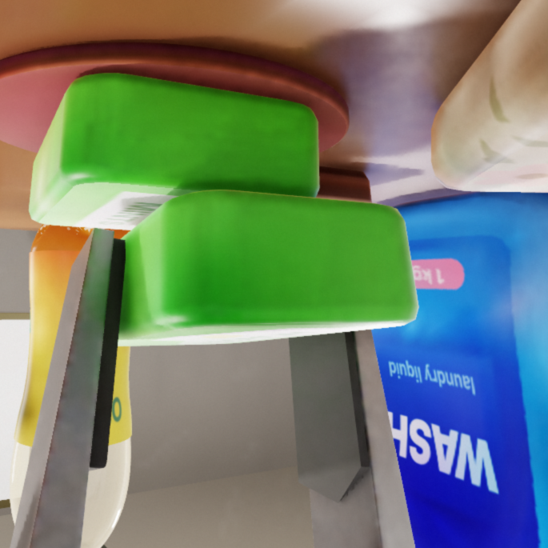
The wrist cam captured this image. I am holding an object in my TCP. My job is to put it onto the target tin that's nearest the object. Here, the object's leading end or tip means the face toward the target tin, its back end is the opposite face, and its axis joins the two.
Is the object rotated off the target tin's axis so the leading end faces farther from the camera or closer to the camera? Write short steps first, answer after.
If it were straight, the object would be seen about 86° from end-on
It's seen about 79° from end-on
Its back end leans 86 - 79 = 7° closer to the camera, so its leading end points farther from the camera
Answer: Farther

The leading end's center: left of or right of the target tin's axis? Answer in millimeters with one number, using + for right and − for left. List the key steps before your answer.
Leading end at (214,242), target tin at (149,215)
Gap along the axis ≈ 6.5 mm
Pushed straight on, it lands at (215,215)
Its miss has a component of 65.9 px right
Scale that way ≈ 4.09 px/mm
Offset = 65.9 / 4.09 = 16.1 mm
Answer: +16.1

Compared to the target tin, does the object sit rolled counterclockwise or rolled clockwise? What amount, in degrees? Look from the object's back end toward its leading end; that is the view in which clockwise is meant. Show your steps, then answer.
Across its leading end, its midline runs from (115,237) to (300,247)
Matched to the target tin, that would run from (115,238) to (301,247)
So it's rolled about 1° clockwise
Answer: 1 degree clockwise

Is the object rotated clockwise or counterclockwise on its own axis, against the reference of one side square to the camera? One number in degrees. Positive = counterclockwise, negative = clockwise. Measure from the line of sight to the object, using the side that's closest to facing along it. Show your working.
Across its leading end, its midline runs from (115,237) to (300,247)
Square to the camera, that would run from (114,246) to (314,239)
So it's rolled about 24° clockwise
Answer: -24

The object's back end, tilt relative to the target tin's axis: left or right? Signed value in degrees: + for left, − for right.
-3

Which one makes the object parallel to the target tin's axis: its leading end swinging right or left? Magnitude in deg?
3 degrees right

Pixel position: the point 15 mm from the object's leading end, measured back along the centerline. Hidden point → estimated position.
(216,307)

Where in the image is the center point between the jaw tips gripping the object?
(217,274)

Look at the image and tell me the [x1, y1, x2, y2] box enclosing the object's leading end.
[79, 180, 421, 273]

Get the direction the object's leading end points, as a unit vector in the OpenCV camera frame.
[-0.03, -0.94, 0.35]

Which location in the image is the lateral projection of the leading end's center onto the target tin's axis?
(147,242)
